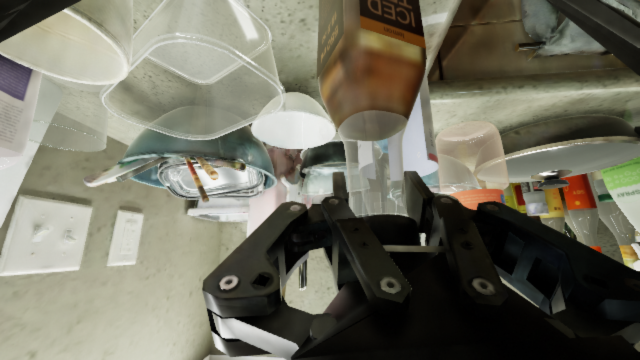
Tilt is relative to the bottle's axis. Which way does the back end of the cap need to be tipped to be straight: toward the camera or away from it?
The back end needs to be tipped away from the camera.

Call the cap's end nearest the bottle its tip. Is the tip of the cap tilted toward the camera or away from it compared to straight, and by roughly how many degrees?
Away from the camera, 13°

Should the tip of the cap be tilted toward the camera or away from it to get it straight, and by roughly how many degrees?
Toward the camera, 13°

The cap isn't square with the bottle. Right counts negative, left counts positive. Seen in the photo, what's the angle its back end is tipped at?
-2°

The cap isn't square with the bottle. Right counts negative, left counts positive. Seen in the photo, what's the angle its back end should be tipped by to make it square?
2°
